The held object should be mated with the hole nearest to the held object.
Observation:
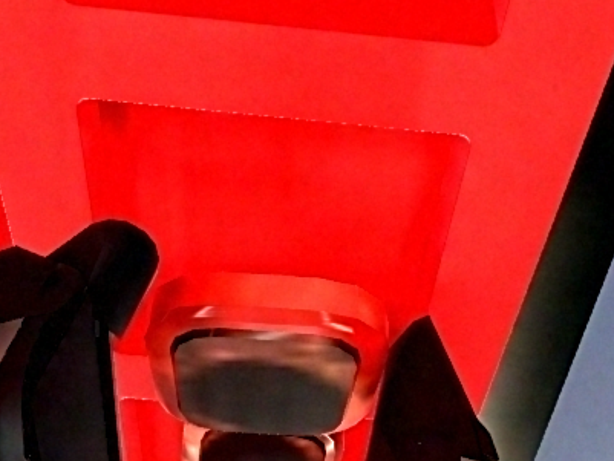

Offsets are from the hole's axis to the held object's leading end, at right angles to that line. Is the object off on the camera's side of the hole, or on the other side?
the other side
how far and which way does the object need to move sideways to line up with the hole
0.8 mm left
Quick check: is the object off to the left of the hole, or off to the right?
It's off to the right.
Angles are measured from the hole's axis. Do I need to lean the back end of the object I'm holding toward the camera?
Yes.
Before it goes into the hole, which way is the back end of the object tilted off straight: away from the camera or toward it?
The back end is tilted 12° away from the camera.
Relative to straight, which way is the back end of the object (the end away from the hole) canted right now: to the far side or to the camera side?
Far side
